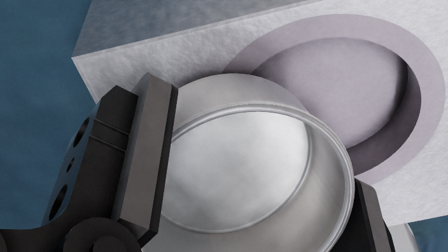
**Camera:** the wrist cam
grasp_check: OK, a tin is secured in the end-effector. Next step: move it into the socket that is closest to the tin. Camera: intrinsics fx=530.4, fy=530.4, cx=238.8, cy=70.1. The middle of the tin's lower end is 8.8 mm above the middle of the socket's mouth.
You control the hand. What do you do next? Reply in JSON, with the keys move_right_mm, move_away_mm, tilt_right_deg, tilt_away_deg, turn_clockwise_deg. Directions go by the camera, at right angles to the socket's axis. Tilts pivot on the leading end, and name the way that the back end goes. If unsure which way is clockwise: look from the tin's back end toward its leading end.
{"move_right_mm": 26.9, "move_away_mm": -0.5, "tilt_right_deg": -12, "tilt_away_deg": 12, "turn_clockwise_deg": 0}
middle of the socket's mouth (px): (325, 117)
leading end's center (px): (225, 158)
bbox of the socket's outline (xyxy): [230, 37, 420, 183]
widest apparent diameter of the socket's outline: 193 px
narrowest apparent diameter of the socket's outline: 142 px
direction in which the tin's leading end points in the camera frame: [-0.21, -0.37, 0.90]
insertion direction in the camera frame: [-0.05, -0.58, 0.81]
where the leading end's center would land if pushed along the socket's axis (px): (224, 134)
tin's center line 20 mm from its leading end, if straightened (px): (228, 223)
